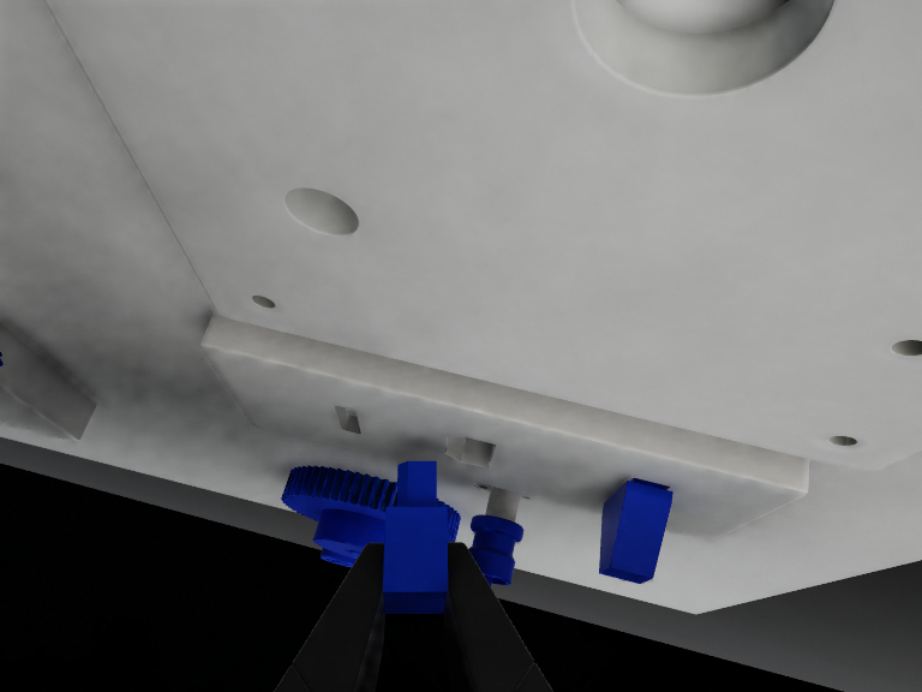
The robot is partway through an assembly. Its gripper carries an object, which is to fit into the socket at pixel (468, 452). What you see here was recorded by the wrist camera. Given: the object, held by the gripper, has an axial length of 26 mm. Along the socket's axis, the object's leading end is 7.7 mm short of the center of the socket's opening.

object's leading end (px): [416, 475]
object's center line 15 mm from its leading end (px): [415, 545]
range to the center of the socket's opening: 16.1 cm
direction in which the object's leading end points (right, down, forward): [-0.02, -0.86, 0.51]
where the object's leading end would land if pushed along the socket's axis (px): [425, 441]

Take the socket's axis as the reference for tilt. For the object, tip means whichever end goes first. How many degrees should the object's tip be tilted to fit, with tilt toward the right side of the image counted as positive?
14°

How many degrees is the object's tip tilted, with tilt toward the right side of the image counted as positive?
-14°

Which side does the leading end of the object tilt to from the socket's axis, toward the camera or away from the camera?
away

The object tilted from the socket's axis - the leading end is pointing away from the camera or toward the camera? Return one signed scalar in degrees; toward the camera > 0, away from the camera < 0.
-7

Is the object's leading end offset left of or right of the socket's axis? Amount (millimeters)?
9.5 mm left

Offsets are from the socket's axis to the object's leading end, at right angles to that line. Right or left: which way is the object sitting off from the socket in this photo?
left
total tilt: 15°
